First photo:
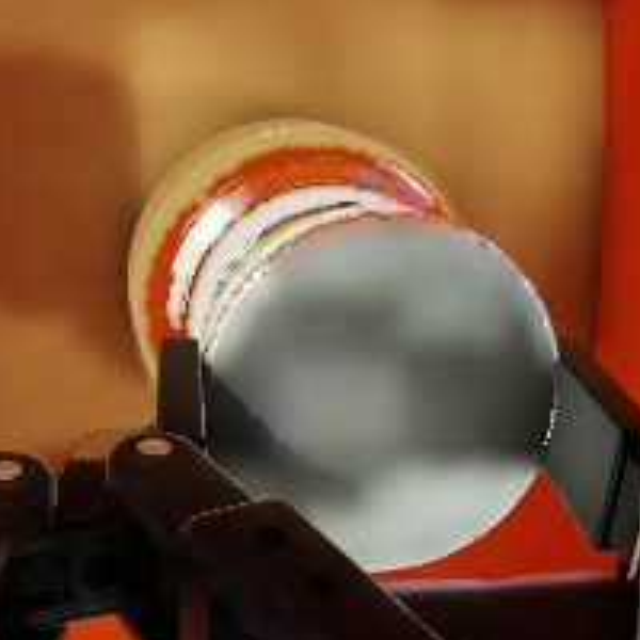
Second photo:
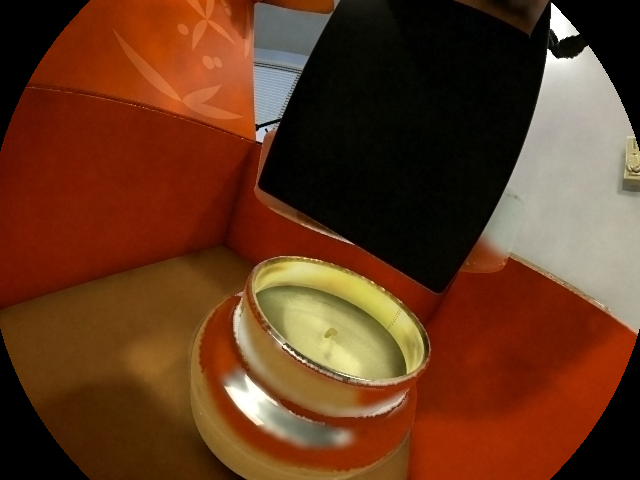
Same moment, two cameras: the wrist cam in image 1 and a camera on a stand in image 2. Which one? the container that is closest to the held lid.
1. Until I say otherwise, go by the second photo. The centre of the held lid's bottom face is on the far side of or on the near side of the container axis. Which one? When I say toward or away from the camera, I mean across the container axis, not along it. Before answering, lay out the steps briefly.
The second photo: leading end at (384, 212), container at (347, 304)
The first photo: leading end at (373, 382), container at (341, 341)
Let g be the gap along the axis, d the offset away from the second photo's camera, and s the offset to the right in the second photo
s ≈ -1.9 mm
In the second photo it looks 24.2 mm out along the axis: 0.89 g + 0.45 d + 0.01 s = 24.2
In the first photo it looks -0.4 mm across the axis (right is positive): 0.8 d - 0.6 s = -0.4
Solving: g = 28.2 mm, d = -1.9 mm
Answer: near side
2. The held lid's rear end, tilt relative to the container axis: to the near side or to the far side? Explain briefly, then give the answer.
If it were straight, the held lid would be seen about 87° from end-on
It's seen about 81° from end-on
Its rear end leans 87 - 81 = 6° to the near side, so its leading end points to the far side
Answer: near side
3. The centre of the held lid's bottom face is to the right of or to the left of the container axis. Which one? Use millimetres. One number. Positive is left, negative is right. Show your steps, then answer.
Leading end at (384, 212), container at (347, 304)
Gap along the axis ≈ 28.1 mm
Pushed straight on, it lands at (340, 303)
Its miss has a component of 6.6 px left
Scale that way ≈ 3.44 px/mm
Offset = 6.6 / 3.44 = 1.9 mm
Answer: +1.9
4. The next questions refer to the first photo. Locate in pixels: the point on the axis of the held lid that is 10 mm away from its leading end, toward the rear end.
(384, 395)
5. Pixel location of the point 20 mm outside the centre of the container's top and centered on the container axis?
(370, 375)
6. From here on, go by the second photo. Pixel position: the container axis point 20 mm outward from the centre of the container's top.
(378, 243)
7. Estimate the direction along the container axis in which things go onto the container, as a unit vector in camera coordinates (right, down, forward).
[-0.37, 0.89, 0.26]
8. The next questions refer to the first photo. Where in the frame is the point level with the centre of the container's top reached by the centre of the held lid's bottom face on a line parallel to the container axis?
(332, 334)
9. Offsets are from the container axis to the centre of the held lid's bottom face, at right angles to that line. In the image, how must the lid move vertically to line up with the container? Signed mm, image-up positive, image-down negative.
-1.8 mm
